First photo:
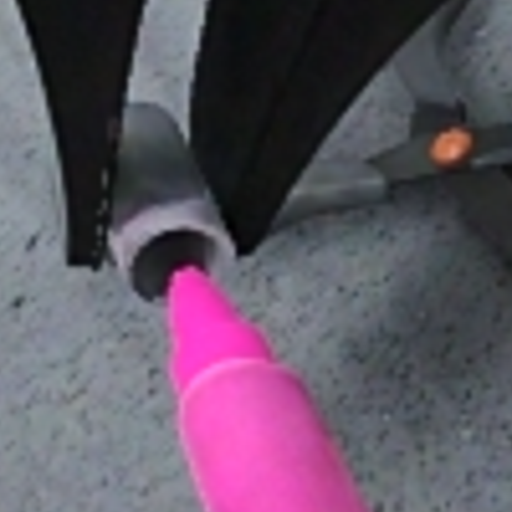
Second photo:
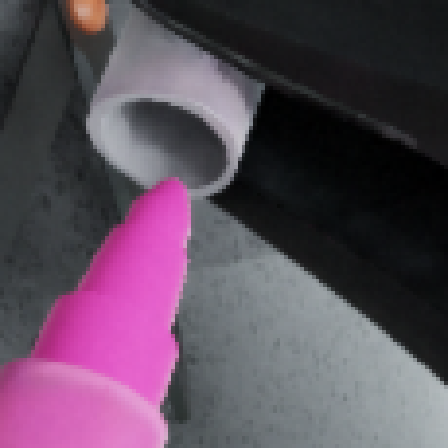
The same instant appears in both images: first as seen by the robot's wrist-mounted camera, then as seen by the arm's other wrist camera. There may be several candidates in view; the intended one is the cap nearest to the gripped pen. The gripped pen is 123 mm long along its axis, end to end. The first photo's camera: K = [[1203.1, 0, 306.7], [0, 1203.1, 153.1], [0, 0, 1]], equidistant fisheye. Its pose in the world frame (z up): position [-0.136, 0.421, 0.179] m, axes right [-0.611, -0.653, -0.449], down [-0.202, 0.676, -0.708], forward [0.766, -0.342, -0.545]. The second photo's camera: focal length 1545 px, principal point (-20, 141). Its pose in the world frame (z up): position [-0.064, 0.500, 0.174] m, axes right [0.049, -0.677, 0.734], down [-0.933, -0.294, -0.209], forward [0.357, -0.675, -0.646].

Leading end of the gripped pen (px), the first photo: (183, 271)
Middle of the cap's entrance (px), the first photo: (177, 268)
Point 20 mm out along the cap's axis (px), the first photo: (216, 366)
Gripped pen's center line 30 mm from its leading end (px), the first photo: (252, 438)
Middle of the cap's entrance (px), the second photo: (163, 145)
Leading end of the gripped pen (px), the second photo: (175, 181)
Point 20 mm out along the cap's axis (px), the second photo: (98, 316)
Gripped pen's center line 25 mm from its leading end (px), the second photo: (83, 409)
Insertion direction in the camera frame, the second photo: [0.35, -0.74, 0.57]
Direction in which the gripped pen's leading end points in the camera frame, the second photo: [0.38, -0.74, 0.55]
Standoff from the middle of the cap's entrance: 4 mm
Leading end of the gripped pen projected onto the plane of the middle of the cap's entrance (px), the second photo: (187, 149)
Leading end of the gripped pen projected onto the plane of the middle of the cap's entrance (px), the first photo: (176, 253)
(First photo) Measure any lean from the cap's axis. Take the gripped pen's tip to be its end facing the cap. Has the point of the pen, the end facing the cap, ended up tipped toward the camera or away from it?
Toward the camera
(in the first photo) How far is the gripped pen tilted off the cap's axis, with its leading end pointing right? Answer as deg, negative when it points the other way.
0
